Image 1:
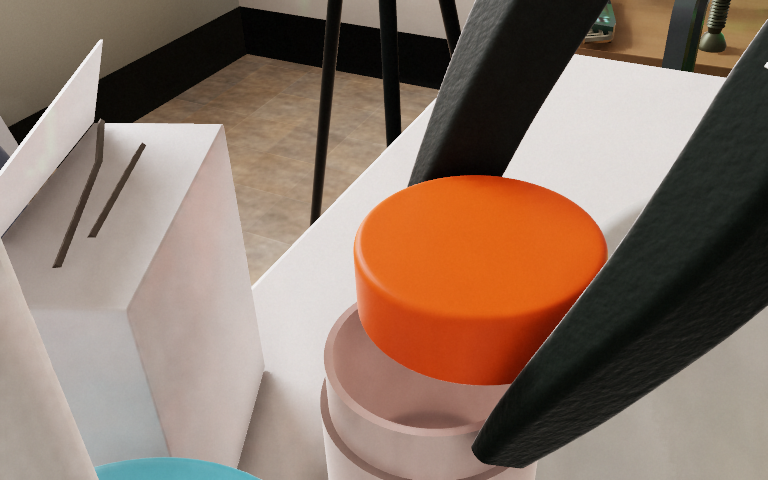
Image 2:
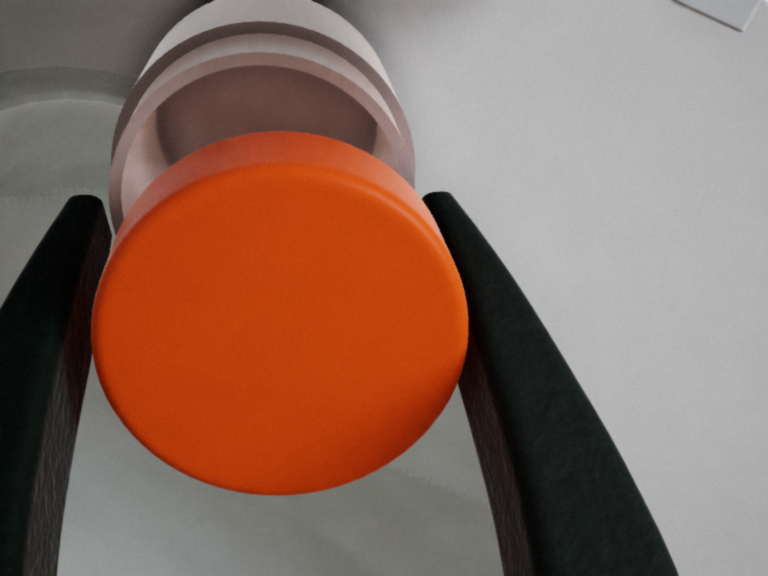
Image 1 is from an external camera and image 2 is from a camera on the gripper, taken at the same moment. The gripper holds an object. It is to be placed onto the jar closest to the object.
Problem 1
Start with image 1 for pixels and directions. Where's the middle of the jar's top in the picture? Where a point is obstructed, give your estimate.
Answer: [432, 349]
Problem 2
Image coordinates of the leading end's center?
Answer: [476, 298]
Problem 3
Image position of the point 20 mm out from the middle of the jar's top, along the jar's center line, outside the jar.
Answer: [432, 283]
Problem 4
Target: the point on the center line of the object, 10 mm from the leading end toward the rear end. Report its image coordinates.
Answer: [477, 264]
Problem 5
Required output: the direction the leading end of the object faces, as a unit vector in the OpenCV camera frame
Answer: [0.04, 0.81, 0.58]
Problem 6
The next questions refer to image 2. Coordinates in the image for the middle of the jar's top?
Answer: [264, 205]
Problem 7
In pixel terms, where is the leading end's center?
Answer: [282, 295]
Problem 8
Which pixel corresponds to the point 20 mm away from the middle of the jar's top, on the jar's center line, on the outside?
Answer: [262, 254]
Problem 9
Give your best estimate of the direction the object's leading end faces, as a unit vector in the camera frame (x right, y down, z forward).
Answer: [-0.12, -0.43, 0.89]
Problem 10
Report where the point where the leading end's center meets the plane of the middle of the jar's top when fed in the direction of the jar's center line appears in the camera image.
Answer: [282, 269]
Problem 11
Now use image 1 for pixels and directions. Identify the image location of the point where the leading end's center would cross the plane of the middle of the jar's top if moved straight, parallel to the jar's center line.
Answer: [474, 331]
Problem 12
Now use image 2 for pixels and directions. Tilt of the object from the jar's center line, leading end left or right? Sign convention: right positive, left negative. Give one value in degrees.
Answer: -1.0
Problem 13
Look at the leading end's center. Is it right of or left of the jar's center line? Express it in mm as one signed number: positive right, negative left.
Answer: 3.1
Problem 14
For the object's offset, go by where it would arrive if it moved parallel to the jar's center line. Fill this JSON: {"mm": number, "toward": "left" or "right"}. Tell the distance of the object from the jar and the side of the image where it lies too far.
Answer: {"mm": 3.1, "toward": "right"}
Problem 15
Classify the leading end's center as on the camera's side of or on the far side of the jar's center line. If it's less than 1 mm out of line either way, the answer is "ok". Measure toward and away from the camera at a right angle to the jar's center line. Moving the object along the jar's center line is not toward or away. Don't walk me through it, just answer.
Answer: Far side
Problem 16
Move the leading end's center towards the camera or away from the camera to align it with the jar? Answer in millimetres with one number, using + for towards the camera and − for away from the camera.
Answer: 11.6
